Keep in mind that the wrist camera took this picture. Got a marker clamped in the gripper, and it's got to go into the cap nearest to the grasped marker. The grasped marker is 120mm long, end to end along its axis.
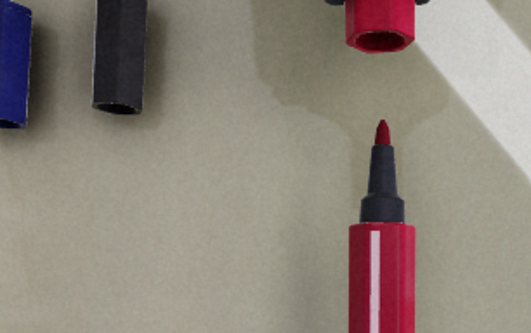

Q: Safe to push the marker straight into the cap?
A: Yes. It's lined up and straight, so push it straight in.

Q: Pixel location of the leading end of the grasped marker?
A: (382, 119)

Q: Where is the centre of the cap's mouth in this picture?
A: (380, 41)

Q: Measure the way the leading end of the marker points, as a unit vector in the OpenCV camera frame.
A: [0.01, -1.00, 0.01]

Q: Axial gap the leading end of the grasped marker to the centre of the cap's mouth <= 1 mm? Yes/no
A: No

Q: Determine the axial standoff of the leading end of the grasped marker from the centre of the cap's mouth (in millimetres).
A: 12.9

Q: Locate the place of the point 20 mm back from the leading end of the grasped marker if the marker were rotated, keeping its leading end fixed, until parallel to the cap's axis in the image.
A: (384, 240)

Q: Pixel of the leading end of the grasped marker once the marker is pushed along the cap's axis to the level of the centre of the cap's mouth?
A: (382, 41)
